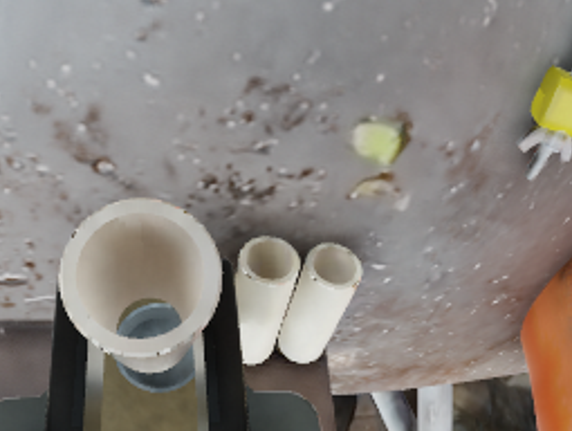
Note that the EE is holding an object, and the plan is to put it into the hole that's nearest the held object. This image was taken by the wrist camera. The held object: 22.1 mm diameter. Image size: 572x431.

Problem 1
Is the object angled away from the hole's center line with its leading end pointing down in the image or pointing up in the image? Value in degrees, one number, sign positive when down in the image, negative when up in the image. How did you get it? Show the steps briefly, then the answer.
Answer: Leading end at (149, 330)
50 mm back along its center line: (143, 294)
If it were straight, that would be at (141, 258)
The difference has a component of 35.3 px down in the image
At about 5.76 px/mm, that's 35.3 / 5.76 = 6.1 mm
Its tail end leans asin(6.1 / 50) = 7° that way, so its leading end points up in the image
Answer: -7
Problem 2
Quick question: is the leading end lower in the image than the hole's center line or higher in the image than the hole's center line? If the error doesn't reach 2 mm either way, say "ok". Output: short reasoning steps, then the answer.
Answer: Leading end at (149, 330), hole at (159, 346)
Gap along the axis ≈ 23.3 mm
Pushed straight in, it lands at (152, 348)
Its miss has a component of 1.7 px down in the image
Scale that way ≈ 3.19 px/mm
Offset = 1.7 / 3.19 = 0.5 mm
Answer: ok
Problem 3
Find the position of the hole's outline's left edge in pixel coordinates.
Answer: (117, 347)
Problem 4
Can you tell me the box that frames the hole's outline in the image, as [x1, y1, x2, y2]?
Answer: [117, 306, 201, 388]
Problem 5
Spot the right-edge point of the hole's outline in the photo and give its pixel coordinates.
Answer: (201, 345)
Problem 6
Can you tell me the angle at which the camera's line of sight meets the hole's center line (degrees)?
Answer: 12 deg
